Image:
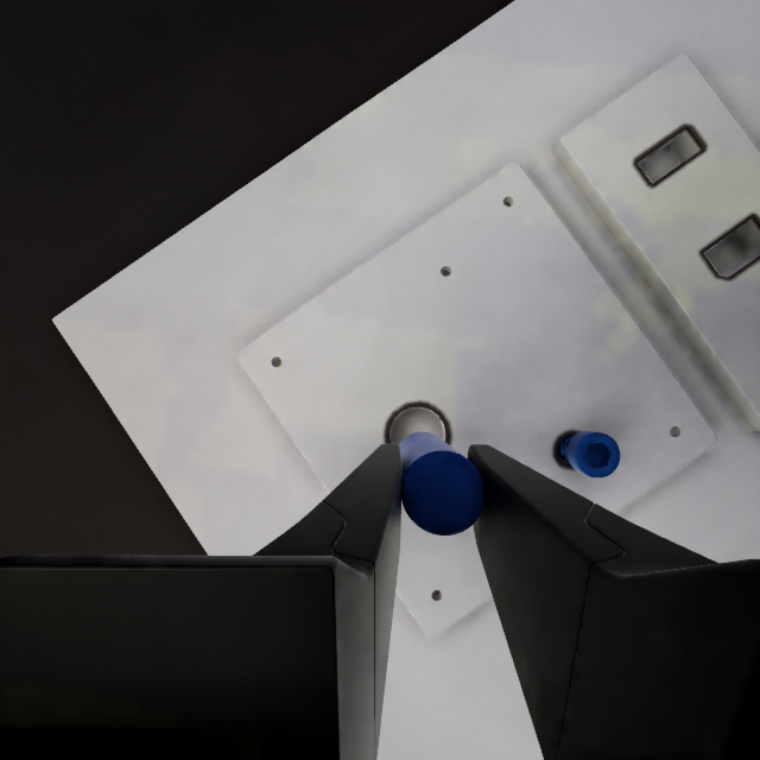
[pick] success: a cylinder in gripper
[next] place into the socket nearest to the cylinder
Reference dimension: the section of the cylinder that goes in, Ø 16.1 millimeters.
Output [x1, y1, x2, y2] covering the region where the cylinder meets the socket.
[360, 400, 520, 560]
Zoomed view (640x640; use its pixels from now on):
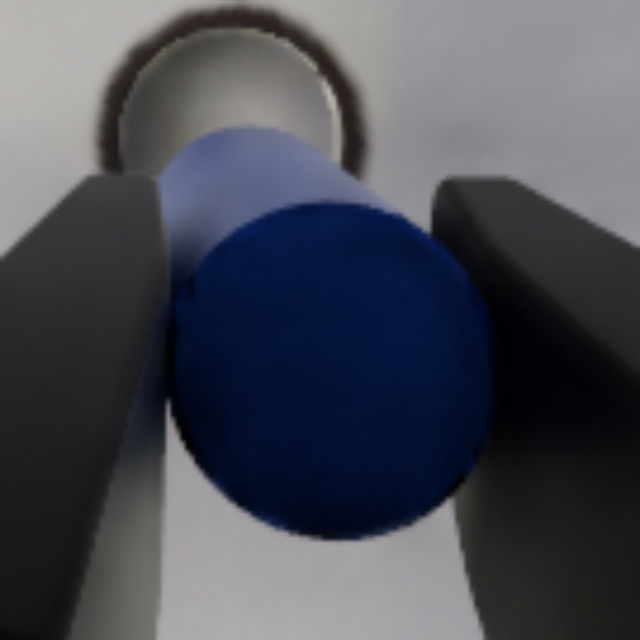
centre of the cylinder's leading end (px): [252, 236]
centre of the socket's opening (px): [230, 140]
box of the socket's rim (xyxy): [117, 27, 342, 252]
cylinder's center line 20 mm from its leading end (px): [278, 278]
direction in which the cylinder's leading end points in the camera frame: [0.01, 0.04, 1.00]
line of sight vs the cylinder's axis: 9 degrees
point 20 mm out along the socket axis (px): [247, 165]
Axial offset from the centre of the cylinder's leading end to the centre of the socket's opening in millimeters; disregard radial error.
Unclear from nearly end-on: about 10 to 27 mm. A look from the side would settle it.
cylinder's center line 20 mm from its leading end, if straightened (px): [274, 280]
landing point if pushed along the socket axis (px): [238, 209]
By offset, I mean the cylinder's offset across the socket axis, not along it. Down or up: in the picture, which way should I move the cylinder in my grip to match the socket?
up
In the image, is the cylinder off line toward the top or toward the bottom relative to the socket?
Toward the bottom
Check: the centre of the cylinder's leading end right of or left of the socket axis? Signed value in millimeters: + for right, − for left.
1
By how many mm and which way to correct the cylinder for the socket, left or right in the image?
1 mm left
